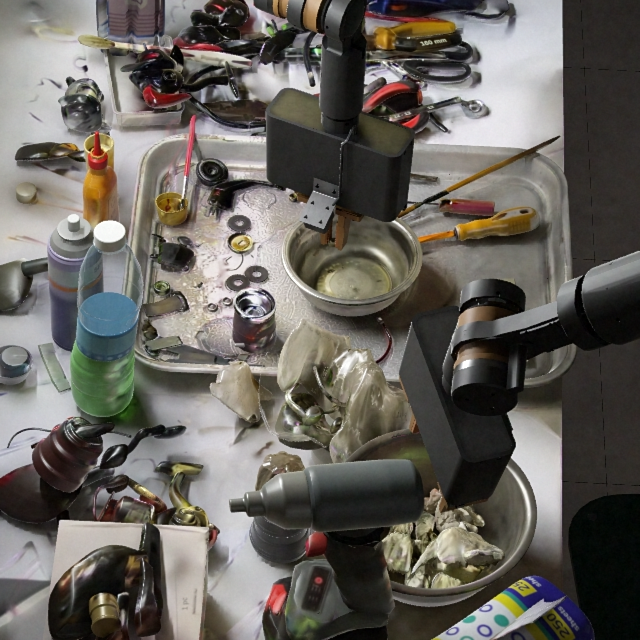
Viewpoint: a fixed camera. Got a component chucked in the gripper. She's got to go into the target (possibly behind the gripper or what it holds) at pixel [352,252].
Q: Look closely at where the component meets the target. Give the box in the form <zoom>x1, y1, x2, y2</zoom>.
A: <zoom>220, 140, 520, 440</zoom>
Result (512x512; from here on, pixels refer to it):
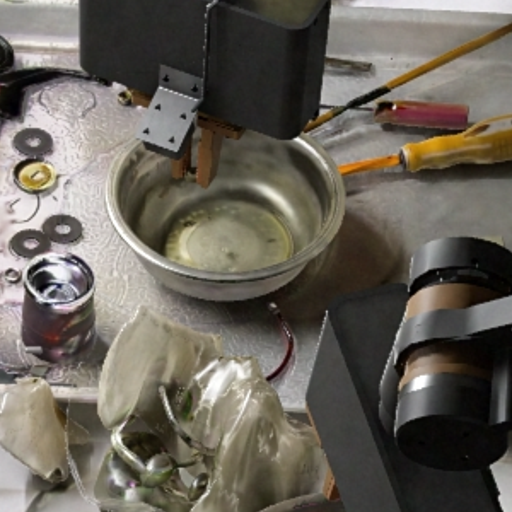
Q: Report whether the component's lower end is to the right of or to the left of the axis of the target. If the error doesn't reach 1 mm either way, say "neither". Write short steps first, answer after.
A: Lower end at x=192, y=177, target at x=225, y=192
Gap along the axis ≈ 3.0 mm
Pushed straight in, it lands at x=192, y=180
Its miss has a component of 33.3 px to the left
Scale that way ≈ 1.7 px/mm
Offset = 33.3 / 1.7 = 19.6 mm
=> left
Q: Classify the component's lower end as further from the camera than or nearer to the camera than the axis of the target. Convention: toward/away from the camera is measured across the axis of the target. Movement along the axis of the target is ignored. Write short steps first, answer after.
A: Lower end at x=192, y=177, target at x=225, y=192
Gap along the axis ≈ 3.0 mm
Pushed straight in, it lands at x=192, y=180
Its miss has a component of 9.4 px further from the camera
Scale that way ≈ 1.2 px/mm
Offset = 9.4 / 1.2 = 7.8 mm
=> further
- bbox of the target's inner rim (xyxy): [114, 115, 334, 271]
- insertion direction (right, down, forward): [-0.04, 0.69, 0.72]
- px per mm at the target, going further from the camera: 1.2
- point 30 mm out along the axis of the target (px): x=227, y=155
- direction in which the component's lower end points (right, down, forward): [-0.04, 0.71, 0.70]
